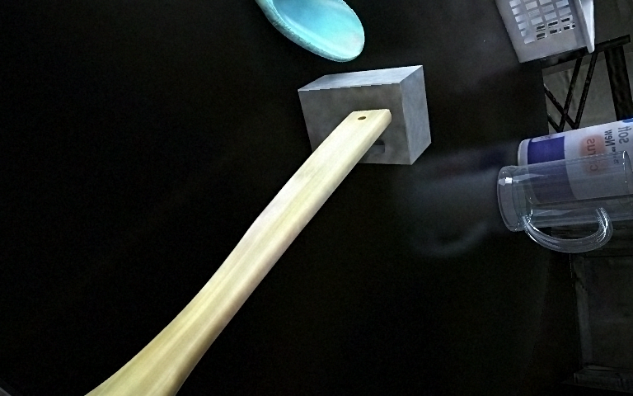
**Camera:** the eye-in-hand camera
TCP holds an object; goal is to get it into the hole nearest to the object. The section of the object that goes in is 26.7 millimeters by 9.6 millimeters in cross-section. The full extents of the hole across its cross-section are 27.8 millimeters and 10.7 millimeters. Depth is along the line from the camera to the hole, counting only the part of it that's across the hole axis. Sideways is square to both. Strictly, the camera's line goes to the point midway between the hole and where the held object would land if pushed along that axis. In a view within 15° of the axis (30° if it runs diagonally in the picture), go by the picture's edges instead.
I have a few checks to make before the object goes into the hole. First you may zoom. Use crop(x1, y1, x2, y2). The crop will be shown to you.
crop(240, 20, 460, 240)
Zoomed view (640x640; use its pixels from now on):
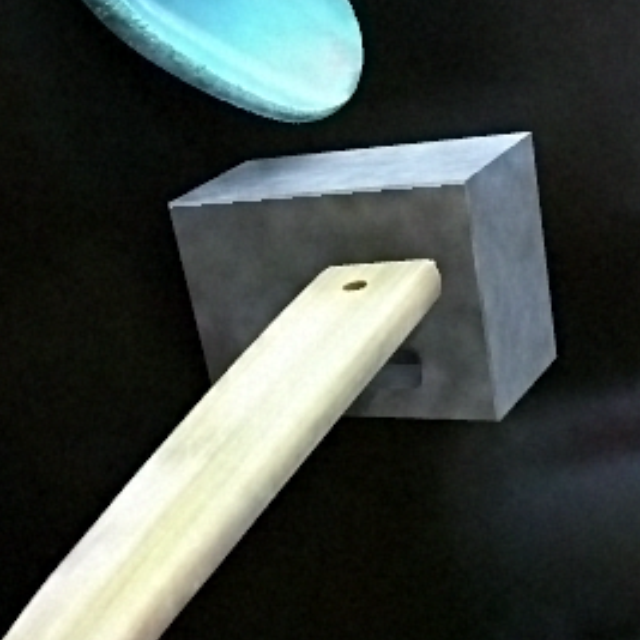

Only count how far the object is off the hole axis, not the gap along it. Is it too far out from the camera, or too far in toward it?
Too far in toward the camera, 24.4 mm.

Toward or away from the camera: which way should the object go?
Away from the camera

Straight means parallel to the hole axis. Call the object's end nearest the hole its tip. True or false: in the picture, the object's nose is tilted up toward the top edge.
True

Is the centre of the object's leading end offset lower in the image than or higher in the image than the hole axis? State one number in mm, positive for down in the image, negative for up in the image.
-12.3

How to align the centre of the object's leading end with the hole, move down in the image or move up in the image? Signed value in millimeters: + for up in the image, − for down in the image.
-12.3

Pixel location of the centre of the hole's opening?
(366, 366)

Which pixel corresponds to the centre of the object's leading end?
(383, 279)

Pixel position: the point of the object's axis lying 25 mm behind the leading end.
(336, 336)

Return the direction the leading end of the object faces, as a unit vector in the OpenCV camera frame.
[0.46, -0.57, 0.68]

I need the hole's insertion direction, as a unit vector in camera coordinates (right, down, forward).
[0.53, -0.48, 0.70]

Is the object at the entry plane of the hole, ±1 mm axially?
No

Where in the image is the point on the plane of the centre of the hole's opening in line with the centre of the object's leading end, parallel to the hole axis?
(403, 263)

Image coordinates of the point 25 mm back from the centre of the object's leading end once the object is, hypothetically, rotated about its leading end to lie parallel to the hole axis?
(327, 323)

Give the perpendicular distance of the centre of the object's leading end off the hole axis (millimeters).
27.4
